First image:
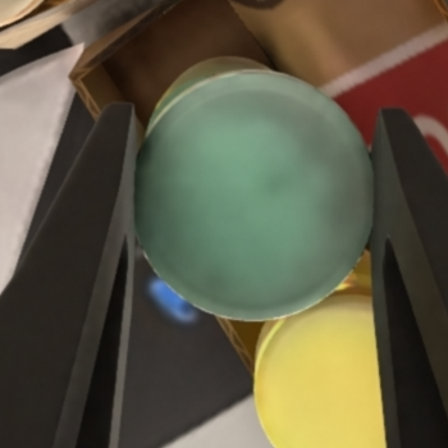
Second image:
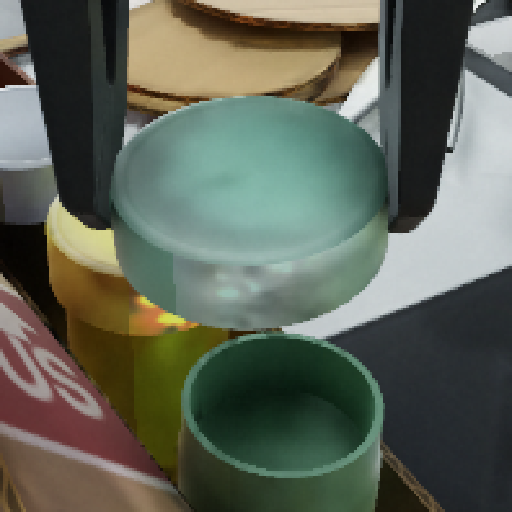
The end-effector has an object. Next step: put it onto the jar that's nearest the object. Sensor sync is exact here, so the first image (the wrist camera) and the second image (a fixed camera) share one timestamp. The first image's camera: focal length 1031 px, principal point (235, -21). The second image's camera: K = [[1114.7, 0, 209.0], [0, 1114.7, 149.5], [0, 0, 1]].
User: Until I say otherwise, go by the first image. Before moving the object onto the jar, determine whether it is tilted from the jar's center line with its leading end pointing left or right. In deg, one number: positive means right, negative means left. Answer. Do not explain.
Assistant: -3.3
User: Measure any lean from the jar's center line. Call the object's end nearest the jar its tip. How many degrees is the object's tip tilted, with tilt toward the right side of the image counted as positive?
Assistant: -3.3°
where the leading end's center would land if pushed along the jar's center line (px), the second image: (243, 401)
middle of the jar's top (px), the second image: (282, 399)
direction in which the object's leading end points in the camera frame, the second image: [0.05, 0.81, 0.59]
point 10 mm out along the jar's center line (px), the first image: (220, 166)
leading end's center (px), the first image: (251, 185)
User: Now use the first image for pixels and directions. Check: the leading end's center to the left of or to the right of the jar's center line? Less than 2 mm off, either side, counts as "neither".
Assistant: right
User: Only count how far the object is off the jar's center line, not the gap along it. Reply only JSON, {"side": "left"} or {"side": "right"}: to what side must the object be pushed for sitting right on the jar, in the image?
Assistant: {"side": "left"}
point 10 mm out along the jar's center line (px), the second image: (286, 338)
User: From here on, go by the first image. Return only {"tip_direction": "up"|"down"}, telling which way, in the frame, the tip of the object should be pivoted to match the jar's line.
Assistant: {"tip_direction": "up"}
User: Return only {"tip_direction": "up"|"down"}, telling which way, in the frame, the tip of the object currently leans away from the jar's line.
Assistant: {"tip_direction": "down"}
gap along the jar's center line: 2.59 cm
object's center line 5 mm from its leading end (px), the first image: (252, 191)
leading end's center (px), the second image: (250, 234)
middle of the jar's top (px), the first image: (223, 154)
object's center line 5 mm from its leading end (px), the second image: (249, 199)
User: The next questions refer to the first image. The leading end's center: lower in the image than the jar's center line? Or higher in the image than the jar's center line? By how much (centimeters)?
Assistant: 0.07 cm higher
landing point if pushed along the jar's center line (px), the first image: (254, 149)
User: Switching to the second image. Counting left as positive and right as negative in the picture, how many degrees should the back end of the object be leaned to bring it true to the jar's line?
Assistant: -3.2°
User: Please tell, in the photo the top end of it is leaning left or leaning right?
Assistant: left
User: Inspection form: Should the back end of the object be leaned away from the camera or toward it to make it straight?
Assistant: The back end should be leaned 4.0° away from the camera.
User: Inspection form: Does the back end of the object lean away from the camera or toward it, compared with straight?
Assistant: The back end leans 4.0° toward the camera.
